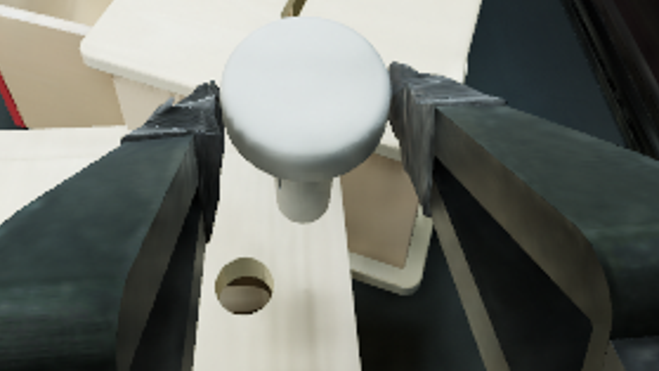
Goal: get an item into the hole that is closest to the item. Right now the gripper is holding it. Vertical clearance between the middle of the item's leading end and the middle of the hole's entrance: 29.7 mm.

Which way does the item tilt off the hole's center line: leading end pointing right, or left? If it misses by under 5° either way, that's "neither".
neither
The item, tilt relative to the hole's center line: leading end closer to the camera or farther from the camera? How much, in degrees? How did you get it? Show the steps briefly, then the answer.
If it were straight, the item would be seen about 31° from end-on
It's seen about 24° from end-on
Its tail end leans 31 - 24 = 7° closer to the camera, so its leading end points farther from the camera
Answer: farther, 7°
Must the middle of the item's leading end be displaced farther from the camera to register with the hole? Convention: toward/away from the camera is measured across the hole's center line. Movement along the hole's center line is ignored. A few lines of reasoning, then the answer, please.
Leading end at [303, 198], hole at [244, 285]
Gap along the axis ≈ 29.7 mm
Pushed straight in, it lands at [302, 253]
Its miss has a component of 28.2 px farther from the camera
Scale that way ≈ 3.4 px/mm
Offset = 28.2 / 3.4 = 8.3 mm
Answer: no
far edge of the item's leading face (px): [301, 173]
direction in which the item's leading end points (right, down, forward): [0.03, 0.62, 0.78]
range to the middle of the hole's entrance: 21.1 cm
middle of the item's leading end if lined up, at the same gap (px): [238, 231]
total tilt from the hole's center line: 7°
